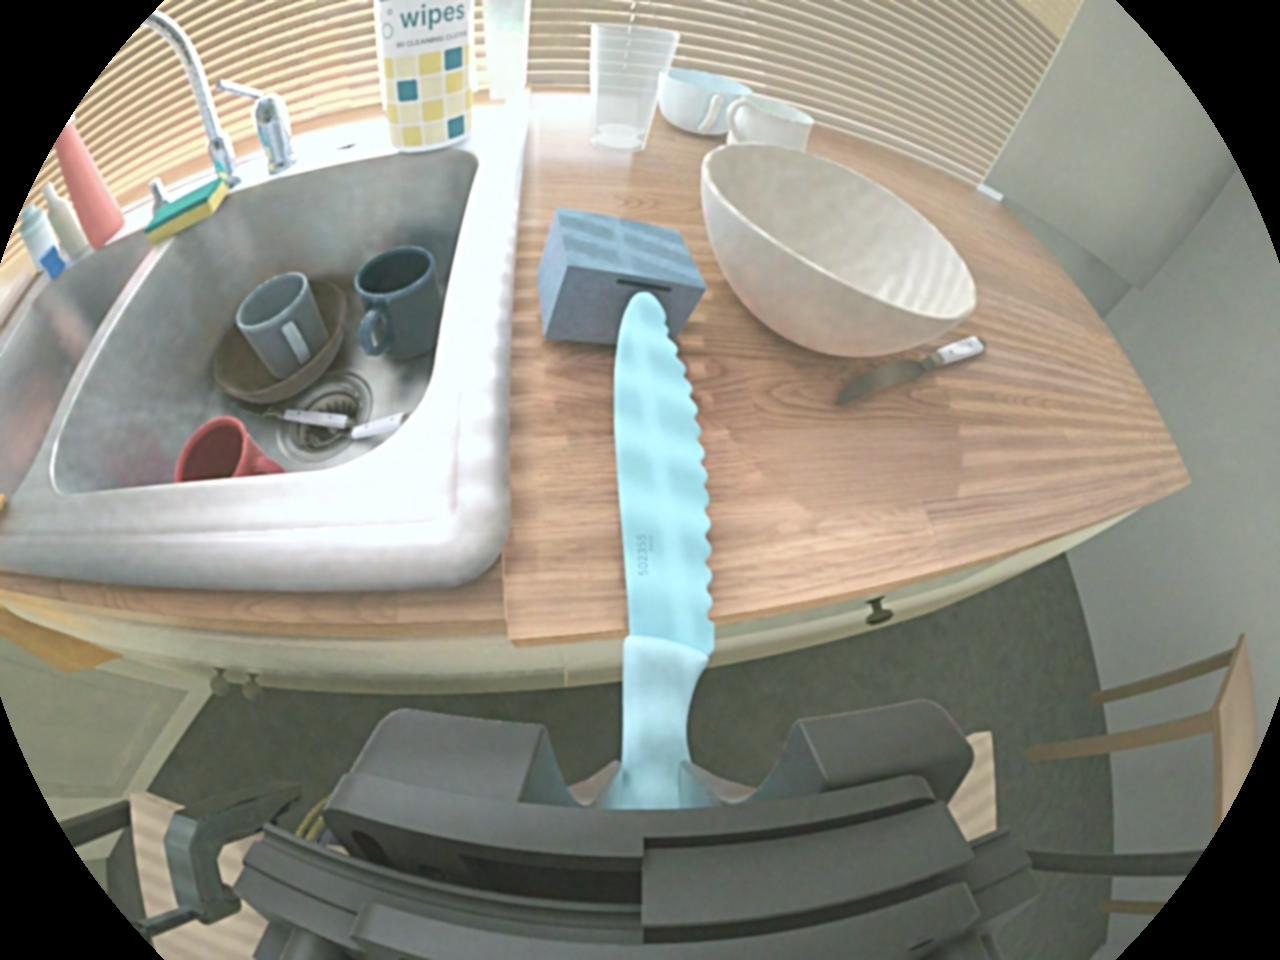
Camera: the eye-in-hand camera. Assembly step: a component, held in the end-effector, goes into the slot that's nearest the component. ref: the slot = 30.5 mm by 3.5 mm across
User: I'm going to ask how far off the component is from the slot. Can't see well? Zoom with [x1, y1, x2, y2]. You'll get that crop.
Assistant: [470, 170, 770, 470]
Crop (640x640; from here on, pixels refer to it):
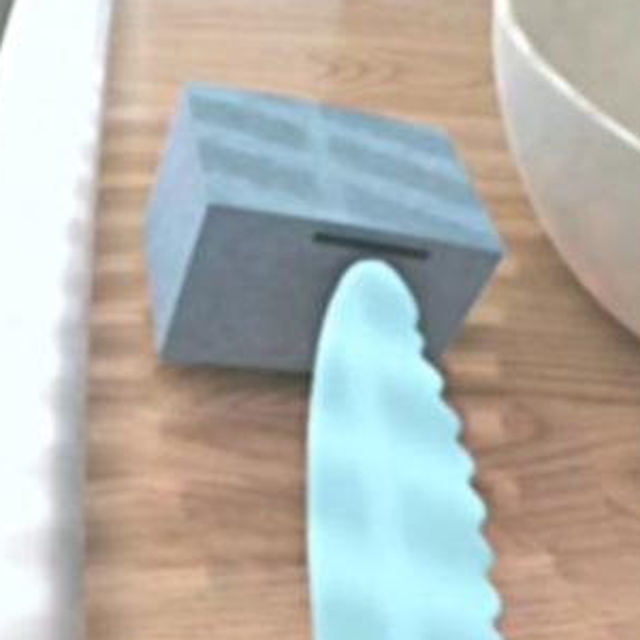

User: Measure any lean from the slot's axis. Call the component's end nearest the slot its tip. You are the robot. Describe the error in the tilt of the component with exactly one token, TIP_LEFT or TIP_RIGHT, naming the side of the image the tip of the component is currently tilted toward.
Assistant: TIP_RIGHT

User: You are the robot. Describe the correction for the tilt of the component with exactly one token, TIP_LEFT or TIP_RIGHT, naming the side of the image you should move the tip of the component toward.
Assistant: TIP_LEFT

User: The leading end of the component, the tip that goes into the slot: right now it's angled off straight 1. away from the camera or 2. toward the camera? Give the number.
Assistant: 2

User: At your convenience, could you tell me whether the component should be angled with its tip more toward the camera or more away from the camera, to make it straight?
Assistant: Away

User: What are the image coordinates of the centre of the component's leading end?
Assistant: (376, 262)

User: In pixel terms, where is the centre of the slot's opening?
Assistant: (373, 246)

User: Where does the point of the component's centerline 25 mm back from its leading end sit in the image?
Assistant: (379, 345)

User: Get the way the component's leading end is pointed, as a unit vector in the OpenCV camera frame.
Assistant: [-0.02, -0.93, 0.36]

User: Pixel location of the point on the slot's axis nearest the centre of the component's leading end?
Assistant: (378, 262)

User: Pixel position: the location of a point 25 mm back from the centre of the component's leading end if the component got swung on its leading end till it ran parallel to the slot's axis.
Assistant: (402, 336)

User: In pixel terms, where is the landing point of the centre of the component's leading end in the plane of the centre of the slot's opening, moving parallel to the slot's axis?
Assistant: (370, 247)
